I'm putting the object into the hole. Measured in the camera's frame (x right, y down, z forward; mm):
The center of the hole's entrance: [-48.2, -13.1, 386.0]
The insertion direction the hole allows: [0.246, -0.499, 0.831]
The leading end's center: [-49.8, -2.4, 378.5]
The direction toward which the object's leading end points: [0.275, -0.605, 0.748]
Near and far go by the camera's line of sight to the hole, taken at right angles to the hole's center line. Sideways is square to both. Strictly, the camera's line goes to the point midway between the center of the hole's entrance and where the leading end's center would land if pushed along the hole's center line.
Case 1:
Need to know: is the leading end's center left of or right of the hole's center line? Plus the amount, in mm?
right, 4 mm

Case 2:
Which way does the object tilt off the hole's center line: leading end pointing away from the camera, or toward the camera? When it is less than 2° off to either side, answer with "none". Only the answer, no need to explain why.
toward

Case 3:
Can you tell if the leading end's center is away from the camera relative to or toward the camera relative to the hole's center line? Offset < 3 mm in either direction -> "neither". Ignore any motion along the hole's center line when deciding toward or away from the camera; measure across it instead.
away
